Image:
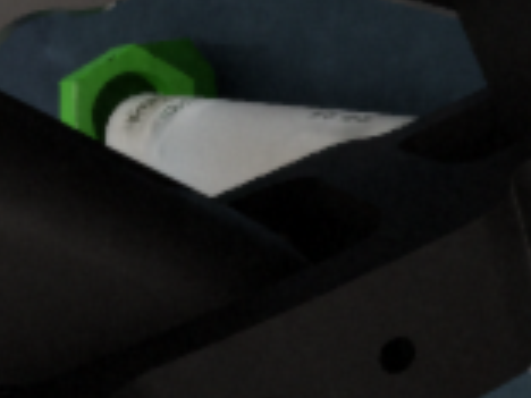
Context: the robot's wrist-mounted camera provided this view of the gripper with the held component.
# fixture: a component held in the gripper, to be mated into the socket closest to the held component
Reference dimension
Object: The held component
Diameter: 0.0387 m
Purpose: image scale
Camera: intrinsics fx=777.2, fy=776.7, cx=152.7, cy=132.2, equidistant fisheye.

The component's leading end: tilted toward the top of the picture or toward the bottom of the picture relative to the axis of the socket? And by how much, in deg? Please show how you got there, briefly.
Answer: Leading end at (147, 137)
50 mm back along its center line: (183, 147)
If it were straight, that would be at (185, 146)
The difference has a component of 1.8 px toward the bottom of the picture
At about 2.63 px/mm, that's 1.8 / 2.63 = 0.7 mm
Its back end leans asin(0.7 / 50) = 1° that way, so its leading end points toward the top of the picture
Answer: up, 1°
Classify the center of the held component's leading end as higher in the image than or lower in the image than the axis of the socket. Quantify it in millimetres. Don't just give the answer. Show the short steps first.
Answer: Leading end at (147, 137), socket at (136, 115)
Gap along the axis ≈ 0.7 mm
Pushed straight in, it lands at (147, 137)
Its miss has a component of 19.1 px toward the bottom of the picture
Scale that way ≈ 2.27 px/mm
Offset = 19.1 / 2.27 = 8.4 mm
Answer: lower, 8.4 mm
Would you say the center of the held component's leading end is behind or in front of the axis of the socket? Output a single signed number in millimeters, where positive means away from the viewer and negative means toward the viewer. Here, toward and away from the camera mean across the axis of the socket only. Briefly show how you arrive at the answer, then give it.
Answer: Leading end at (147, 137), socket at (136, 115)
Gap along the axis ≈ 0.7 mm
Pushed straight in, it lands at (147, 137)
Its miss has a component of 14.5 px away from the viewer
Scale that way ≈ 2.17 px/mm
Offset = 14.5 / 2.17 = 6.7 mm
Answer: 6.7
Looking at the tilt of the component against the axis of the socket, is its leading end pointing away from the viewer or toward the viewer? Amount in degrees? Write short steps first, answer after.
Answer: If it were straight, the component would be seen about 17° from end-on
It's seen about 17° from end-on
Its back end leans 17 - 17 = 0°
Answer: 0°
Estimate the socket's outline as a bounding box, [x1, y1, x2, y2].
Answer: [91, 70, 179, 161]
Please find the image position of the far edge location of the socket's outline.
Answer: (178, 124)
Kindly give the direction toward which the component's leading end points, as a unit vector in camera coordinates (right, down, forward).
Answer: [-0.28, -0.07, 0.96]
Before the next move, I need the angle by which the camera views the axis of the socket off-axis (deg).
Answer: 16°
